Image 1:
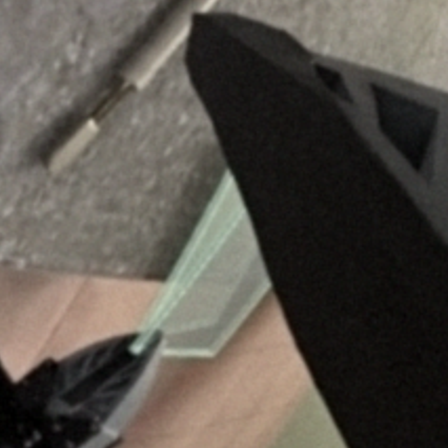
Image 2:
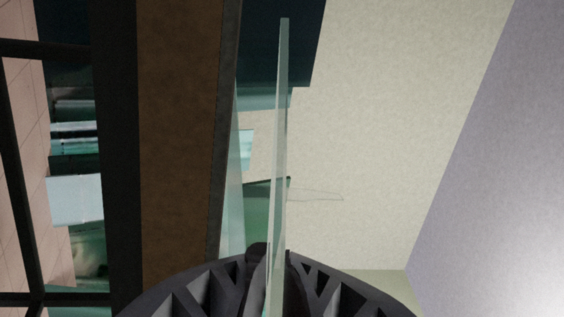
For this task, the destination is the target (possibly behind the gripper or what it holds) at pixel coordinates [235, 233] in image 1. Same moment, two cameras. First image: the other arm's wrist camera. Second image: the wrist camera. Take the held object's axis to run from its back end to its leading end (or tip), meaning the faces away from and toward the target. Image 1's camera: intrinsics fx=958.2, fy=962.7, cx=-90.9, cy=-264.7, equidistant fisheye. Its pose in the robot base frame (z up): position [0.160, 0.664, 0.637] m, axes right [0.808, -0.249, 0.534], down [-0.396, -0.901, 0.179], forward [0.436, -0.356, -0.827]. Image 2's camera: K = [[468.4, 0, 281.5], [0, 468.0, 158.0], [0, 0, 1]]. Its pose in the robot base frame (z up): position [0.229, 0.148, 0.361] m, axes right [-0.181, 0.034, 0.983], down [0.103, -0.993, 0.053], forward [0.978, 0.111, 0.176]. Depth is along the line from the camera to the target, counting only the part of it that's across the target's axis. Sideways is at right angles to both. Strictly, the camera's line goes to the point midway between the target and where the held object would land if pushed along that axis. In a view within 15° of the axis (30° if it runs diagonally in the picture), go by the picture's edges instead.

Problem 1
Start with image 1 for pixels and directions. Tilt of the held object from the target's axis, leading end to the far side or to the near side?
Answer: far side

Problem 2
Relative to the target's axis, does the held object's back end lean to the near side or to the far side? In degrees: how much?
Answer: near side, 5°

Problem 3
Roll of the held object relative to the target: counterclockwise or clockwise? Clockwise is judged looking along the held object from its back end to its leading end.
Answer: clockwise

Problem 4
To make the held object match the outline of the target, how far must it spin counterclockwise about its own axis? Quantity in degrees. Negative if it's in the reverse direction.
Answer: 3

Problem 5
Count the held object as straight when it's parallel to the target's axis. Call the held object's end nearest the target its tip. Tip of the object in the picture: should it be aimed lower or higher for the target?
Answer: lower

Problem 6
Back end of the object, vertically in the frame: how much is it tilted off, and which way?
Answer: 9°, down

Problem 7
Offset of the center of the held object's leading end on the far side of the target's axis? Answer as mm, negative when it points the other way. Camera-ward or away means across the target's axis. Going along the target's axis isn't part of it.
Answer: -5.4

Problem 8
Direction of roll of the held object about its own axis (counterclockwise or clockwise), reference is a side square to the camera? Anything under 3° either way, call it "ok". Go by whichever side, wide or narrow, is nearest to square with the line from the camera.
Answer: counterclockwise

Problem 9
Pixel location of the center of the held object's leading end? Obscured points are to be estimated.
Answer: (243, 259)

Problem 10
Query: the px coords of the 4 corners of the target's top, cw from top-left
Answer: (259, 120), (321, 129), (212, 327), (139, 339)

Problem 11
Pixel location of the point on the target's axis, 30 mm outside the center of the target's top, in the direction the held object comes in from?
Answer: (271, 256)

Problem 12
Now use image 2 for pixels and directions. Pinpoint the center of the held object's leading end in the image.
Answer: (273, 190)

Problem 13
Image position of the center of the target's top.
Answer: (227, 189)

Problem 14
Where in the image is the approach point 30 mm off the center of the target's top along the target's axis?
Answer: (297, 192)

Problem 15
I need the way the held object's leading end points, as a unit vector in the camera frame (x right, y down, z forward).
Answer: [-1.00, -0.03, 0.00]

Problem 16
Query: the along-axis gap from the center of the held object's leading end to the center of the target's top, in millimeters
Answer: 17.6 mm

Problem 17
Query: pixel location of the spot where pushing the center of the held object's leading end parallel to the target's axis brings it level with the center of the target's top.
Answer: (229, 188)

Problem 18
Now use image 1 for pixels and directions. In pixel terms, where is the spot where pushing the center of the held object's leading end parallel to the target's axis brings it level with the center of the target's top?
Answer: (223, 245)
